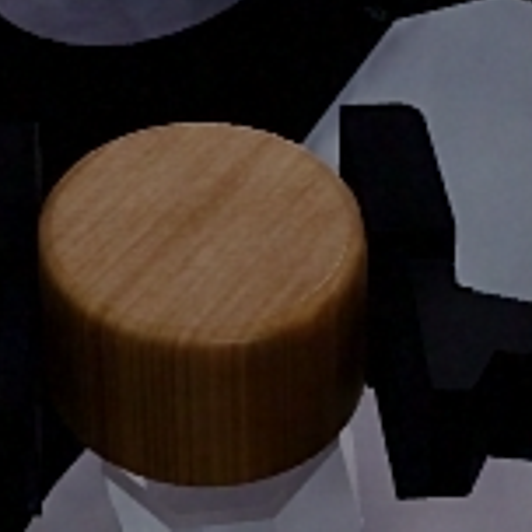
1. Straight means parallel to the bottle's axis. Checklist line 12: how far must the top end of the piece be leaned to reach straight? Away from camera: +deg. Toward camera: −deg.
-6.3°
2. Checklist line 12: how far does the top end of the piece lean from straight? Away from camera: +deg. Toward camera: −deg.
6.3°
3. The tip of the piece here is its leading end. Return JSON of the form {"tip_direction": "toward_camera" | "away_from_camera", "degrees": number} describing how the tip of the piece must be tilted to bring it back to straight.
{"tip_direction": "away_from_camera", "degrees": 6.3}
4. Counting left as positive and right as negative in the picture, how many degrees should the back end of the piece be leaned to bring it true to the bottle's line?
11.8°
